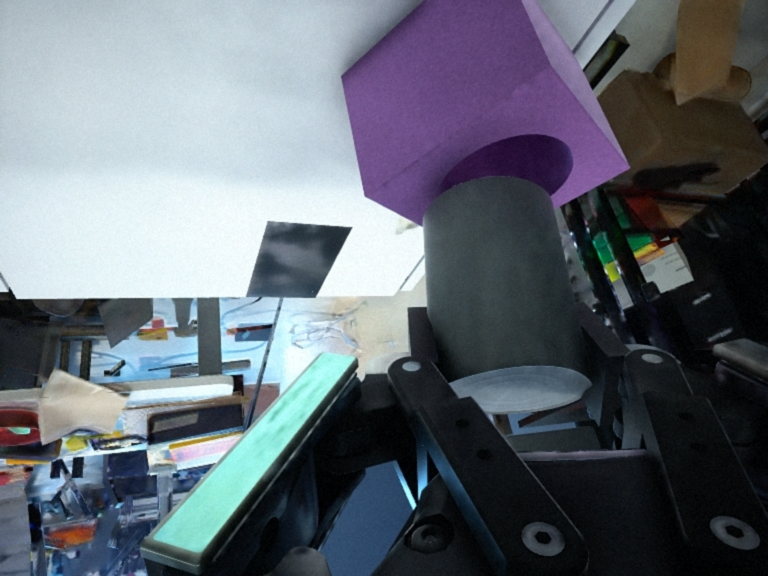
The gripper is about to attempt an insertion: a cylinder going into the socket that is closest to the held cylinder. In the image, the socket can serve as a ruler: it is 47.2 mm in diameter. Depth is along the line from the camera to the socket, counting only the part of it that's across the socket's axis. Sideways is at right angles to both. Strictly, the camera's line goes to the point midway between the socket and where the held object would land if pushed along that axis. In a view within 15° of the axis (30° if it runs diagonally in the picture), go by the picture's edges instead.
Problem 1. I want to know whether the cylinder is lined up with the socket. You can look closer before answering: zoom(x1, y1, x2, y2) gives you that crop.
zoom(300, 110, 720, 530)
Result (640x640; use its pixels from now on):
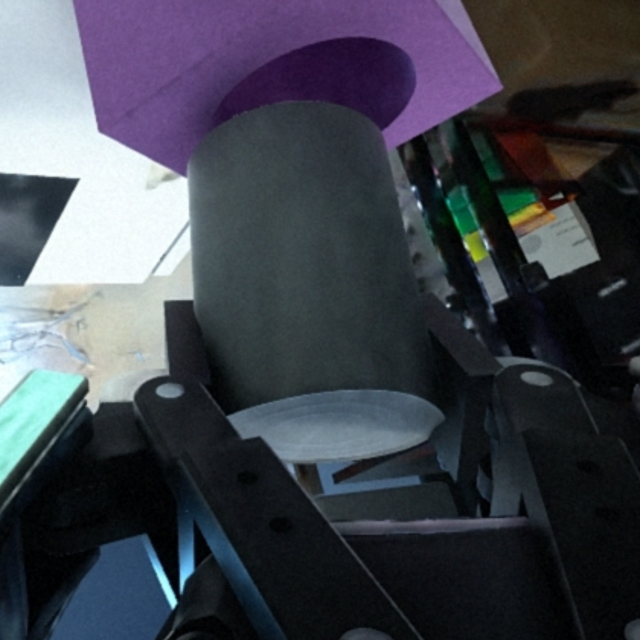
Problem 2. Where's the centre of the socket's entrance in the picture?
(311, 112)
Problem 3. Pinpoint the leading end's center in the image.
(284, 164)
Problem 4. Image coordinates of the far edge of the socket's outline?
(326, 162)
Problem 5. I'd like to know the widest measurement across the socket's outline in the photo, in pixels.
216 px
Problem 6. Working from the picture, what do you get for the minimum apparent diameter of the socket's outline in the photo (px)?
115 px
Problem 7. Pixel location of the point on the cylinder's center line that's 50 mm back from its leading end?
(314, 371)
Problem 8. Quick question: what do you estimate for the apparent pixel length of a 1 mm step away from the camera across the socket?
2.4
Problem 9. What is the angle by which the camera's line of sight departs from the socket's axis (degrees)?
57°
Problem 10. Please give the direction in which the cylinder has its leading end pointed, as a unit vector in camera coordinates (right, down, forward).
[-0.02, -0.87, 0.50]
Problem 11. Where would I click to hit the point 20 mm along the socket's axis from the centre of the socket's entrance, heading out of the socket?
(337, 184)
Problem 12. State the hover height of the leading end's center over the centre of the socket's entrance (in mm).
11.5 mm
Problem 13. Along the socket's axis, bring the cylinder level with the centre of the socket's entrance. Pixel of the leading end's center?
(271, 123)
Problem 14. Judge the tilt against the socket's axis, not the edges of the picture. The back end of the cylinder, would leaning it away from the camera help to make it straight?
Yes
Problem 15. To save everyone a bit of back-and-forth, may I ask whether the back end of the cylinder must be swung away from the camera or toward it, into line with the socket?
Away
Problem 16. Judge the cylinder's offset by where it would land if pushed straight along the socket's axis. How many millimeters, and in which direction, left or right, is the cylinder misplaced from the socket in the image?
9.4 mm, left
